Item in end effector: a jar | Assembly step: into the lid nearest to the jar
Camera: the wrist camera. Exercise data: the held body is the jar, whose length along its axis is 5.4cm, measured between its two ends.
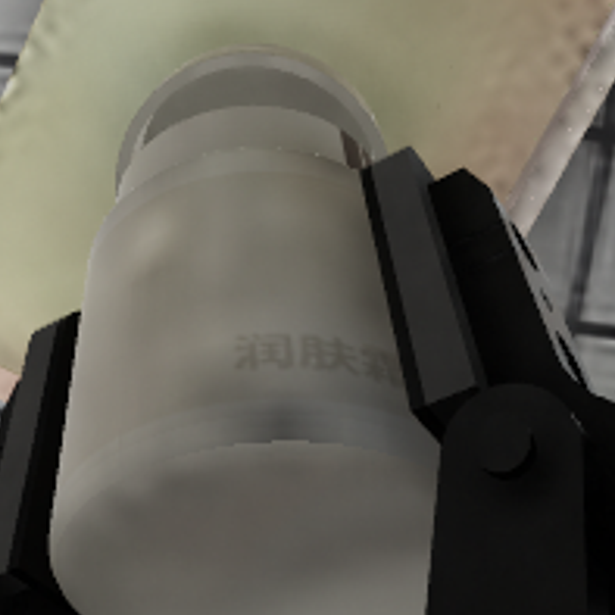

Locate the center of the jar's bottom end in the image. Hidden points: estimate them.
(250, 212)

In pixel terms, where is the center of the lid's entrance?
(252, 190)

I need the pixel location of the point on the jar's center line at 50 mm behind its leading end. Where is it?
(271, 539)

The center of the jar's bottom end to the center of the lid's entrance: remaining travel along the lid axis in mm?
11 mm

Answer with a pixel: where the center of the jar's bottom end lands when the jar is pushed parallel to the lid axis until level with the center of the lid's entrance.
(254, 191)

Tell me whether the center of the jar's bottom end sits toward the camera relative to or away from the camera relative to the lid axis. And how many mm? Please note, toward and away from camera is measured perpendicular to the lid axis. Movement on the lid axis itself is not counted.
0 mm

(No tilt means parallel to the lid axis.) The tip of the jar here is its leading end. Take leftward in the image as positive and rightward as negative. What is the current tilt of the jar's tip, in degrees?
10°

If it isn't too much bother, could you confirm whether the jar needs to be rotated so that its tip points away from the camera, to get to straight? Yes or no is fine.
Yes

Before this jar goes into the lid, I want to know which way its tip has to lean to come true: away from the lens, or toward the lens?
Away from the lens
